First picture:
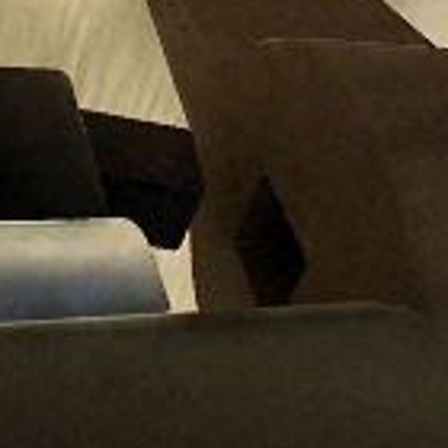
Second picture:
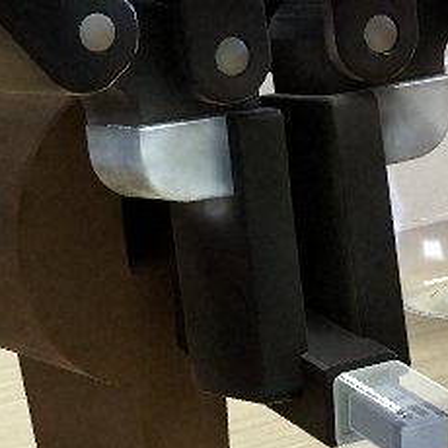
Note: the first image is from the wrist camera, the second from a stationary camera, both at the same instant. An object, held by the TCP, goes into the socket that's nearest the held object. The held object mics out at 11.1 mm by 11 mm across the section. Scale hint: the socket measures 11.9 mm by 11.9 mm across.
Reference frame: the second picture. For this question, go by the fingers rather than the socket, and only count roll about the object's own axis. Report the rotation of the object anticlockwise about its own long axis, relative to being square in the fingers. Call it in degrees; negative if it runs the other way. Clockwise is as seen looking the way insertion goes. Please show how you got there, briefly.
Across its leading end, its midline runs from [203, 265] to [208, 339]
Square in the fingers, that would run from [205, 264] to [207, 340]
So it's rolled about 2° anticlockwise
Answer: +2

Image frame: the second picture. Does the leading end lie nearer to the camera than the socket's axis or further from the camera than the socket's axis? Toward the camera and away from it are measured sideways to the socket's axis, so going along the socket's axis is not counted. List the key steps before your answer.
The second picture: leading end at [206, 302], socket at [162, 226]
The first picture: leading end at [188, 189], socket at [266, 250]
Let g be the gap along the axis, d the offset away from the second picture's camera, and s the offset downward in the second picture
s ≈ 8.8 mm
In the second picture it looks 8.3 mm out along the axis: 0.49 g + 0.87 d - 0.02 s = 8.3
In the first picture it looks 8.6 mm out along the axis: 0.89 g + 0.44 d + 0.11 s = 8.6
Solving: g = 5.2 mm, d = 6.8 mm
Answer: further

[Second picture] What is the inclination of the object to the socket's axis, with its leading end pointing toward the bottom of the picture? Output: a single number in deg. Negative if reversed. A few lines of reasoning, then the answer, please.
Leading end at [206, 302]
50 mm back along its center line: [389, 416]
If it were straight, that would be at [401, 353]
The difference has a component of 63.9 px toward the bottom of the picture
At about 7.98 px/mm, that's 63.9 / 7.98 = 8.0 mm
Its back end leans asin(8.0 / 50) = 9° that way, so its leading end points toward the top of the picture
Answer: -9
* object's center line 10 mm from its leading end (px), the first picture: [108, 175]
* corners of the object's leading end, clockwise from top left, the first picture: [195, 126], [209, 192], [180, 256], [170, 188]
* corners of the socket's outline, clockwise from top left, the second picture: [119, 193], [193, 176], [204, 259], [130, 277]
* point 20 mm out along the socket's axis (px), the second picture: [233, 242]
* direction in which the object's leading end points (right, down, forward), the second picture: [-0.42, -0.30, 0.86]
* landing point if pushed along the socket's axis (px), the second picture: [188, 297]
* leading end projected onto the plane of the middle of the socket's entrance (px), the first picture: [227, 190]
